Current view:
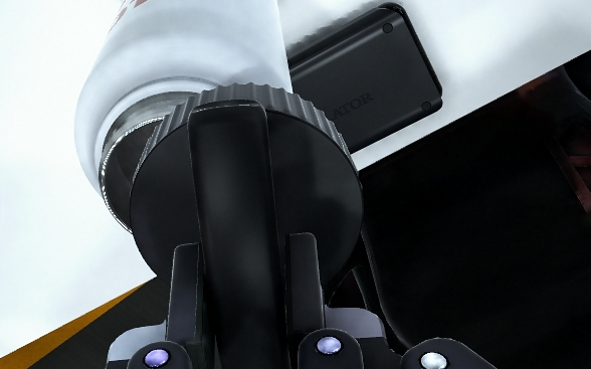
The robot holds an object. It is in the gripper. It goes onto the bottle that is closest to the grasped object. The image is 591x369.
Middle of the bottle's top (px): (180, 187)
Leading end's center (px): (245, 182)
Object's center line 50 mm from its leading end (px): (248, 274)
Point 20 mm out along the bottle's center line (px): (176, 219)
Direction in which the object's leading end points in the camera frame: [-0.01, -0.46, 0.89]
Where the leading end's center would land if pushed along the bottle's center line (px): (244, 151)
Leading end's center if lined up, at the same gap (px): (176, 220)
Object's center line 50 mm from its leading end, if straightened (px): (248, 285)
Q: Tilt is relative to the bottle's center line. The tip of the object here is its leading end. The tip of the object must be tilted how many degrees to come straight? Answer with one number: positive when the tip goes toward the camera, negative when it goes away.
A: +4°
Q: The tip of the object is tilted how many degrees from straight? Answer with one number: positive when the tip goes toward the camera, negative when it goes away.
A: -4°
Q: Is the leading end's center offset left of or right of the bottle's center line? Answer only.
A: Right
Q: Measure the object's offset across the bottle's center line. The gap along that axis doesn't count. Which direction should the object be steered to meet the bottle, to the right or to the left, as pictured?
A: It should be steered to the left.
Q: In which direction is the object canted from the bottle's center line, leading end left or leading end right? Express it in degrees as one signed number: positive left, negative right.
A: 0
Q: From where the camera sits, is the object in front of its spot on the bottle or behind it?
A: in front
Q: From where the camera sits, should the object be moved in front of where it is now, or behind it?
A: behind
